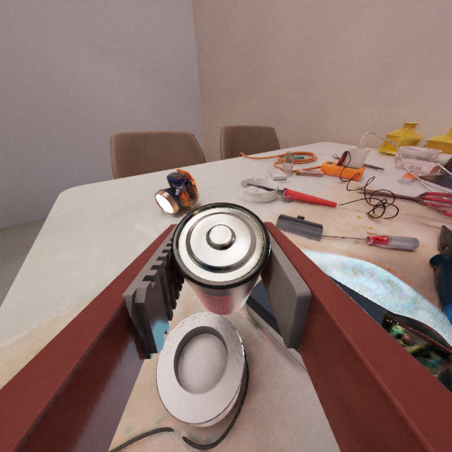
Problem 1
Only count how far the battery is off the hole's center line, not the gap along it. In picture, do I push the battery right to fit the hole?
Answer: No

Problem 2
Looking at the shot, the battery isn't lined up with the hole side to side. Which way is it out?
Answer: Right

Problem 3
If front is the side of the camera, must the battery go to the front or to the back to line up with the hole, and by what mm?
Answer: To the front, 20.4 mm.

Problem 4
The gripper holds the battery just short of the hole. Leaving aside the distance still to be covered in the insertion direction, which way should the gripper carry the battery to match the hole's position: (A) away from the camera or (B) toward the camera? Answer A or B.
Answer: B

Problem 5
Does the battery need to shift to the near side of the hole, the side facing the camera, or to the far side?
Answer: near

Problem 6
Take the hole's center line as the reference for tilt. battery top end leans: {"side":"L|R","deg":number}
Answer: {"side":"L","deg":3.4}

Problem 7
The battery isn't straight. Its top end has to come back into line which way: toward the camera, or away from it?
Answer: away

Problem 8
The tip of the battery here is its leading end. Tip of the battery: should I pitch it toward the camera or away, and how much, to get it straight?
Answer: Toward, 17.1°
